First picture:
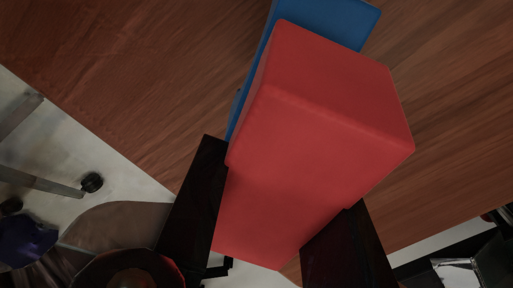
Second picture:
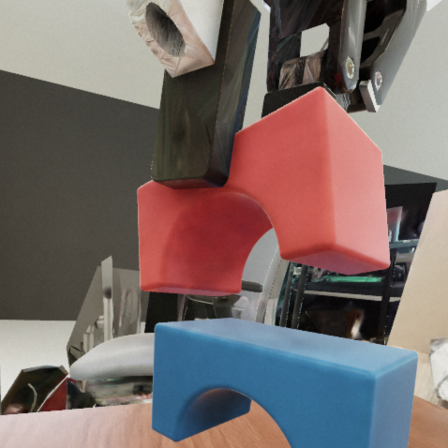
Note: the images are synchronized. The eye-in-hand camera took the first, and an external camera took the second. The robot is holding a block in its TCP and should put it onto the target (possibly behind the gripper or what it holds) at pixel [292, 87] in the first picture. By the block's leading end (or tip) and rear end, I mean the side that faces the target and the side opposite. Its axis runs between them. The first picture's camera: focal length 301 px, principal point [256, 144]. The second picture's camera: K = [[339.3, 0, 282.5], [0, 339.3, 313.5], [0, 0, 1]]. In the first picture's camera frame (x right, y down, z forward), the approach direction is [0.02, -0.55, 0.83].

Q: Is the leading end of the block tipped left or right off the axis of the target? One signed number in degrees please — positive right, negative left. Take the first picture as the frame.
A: 9.1
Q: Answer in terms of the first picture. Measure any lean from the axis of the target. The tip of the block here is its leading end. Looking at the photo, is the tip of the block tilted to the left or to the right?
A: To the right.
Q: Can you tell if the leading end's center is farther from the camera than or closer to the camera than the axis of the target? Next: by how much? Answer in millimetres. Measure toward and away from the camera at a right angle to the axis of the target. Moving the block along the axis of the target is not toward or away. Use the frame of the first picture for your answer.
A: farther, 6.7 mm
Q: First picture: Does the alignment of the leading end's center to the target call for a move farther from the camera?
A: no
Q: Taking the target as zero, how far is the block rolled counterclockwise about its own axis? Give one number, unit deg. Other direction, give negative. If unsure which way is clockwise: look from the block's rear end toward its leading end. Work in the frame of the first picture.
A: -1.0
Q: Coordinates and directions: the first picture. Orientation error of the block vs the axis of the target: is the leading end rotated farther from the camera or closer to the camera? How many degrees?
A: closer, 8.2°
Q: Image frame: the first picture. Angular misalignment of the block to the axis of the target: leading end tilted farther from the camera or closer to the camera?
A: closer
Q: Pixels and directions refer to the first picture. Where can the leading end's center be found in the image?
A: [282, 128]
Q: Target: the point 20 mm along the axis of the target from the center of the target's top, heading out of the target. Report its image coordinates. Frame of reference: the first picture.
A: [298, 117]
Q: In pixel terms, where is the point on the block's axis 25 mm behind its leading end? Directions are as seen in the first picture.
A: [274, 194]
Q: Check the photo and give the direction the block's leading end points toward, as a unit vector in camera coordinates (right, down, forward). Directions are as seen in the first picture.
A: [0.14, -0.68, 0.72]
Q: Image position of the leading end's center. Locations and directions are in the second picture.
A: [256, 280]
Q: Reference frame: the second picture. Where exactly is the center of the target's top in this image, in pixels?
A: [277, 335]
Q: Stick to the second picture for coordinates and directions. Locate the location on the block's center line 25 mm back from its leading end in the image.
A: [251, 185]
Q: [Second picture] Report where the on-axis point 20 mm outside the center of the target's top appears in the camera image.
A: [283, 252]
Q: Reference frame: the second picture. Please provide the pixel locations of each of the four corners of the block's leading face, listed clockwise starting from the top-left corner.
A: [138, 291], [332, 247], [392, 268], [218, 297]
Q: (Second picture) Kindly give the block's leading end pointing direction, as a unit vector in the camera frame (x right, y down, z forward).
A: [0.06, 1.00, -0.06]
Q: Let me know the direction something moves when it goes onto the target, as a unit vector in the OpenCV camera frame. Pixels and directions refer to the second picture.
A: [-0.07, 0.99, 0.11]
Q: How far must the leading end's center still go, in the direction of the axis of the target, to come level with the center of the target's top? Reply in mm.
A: 12.8 mm
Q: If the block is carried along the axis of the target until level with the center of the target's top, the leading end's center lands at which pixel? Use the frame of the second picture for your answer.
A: [253, 330]
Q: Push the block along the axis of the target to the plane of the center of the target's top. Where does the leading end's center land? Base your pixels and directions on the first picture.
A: [280, 108]
